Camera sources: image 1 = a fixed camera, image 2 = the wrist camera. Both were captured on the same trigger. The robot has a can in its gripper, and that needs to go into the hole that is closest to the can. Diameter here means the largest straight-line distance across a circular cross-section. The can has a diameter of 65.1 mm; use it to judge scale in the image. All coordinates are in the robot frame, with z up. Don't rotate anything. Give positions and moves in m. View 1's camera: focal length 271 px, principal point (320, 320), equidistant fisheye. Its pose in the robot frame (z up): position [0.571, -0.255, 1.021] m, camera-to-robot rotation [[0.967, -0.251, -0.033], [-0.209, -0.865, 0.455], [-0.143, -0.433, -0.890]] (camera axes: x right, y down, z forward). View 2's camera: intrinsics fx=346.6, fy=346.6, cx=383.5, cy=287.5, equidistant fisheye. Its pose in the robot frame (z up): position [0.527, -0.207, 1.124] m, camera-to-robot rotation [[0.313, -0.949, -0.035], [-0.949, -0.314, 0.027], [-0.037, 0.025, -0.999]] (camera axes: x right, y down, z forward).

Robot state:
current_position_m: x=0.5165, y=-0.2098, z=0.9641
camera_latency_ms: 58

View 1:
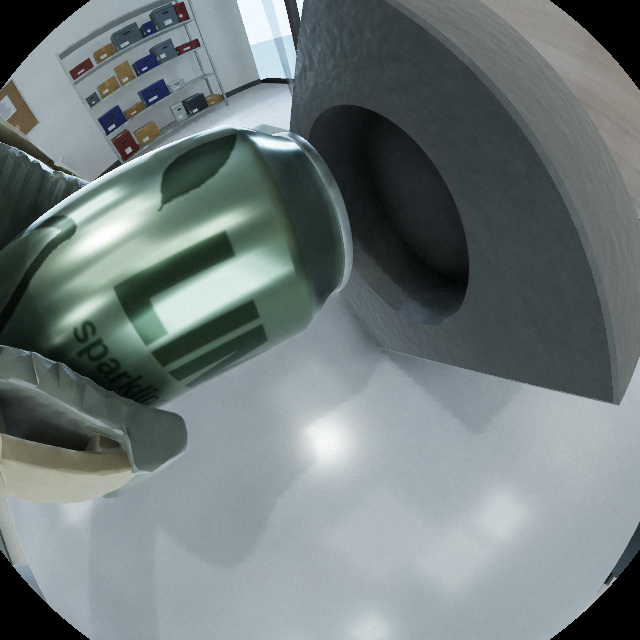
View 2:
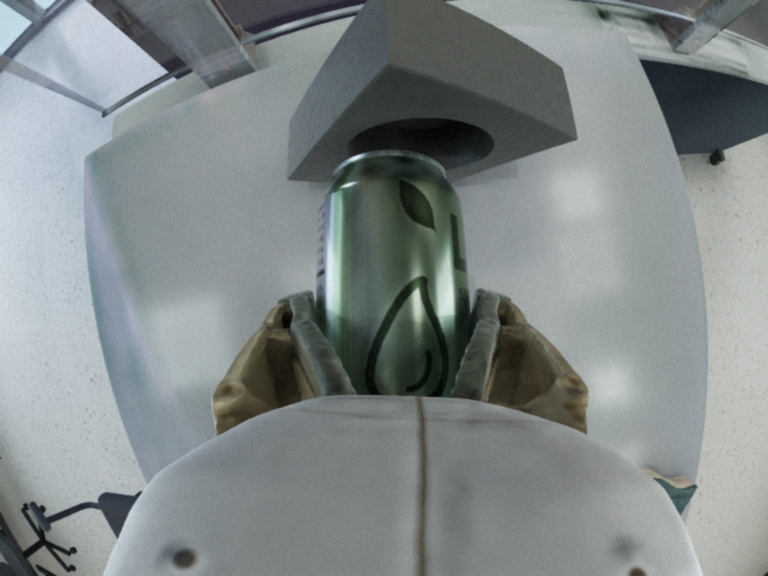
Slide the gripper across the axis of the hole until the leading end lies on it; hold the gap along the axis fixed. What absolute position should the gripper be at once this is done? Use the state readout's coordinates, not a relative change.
x=0.5218, y=-0.2246, z=0.9631

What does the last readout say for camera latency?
58 ms

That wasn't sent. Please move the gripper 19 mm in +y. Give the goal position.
x=0.5165, y=-0.1908, z=0.9641
